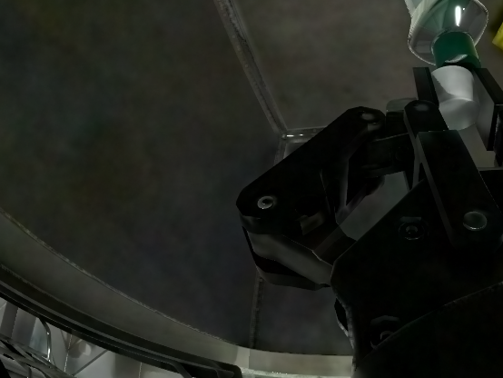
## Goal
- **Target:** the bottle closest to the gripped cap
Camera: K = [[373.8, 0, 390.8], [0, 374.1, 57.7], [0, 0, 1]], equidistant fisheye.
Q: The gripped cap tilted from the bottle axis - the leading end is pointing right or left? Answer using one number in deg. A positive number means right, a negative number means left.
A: 2
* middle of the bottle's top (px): (459, 70)
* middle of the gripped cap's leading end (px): (448, 83)
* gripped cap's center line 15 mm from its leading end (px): (453, 109)
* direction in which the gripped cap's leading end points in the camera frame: [-0.04, -0.69, 0.72]
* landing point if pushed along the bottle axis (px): (447, 76)
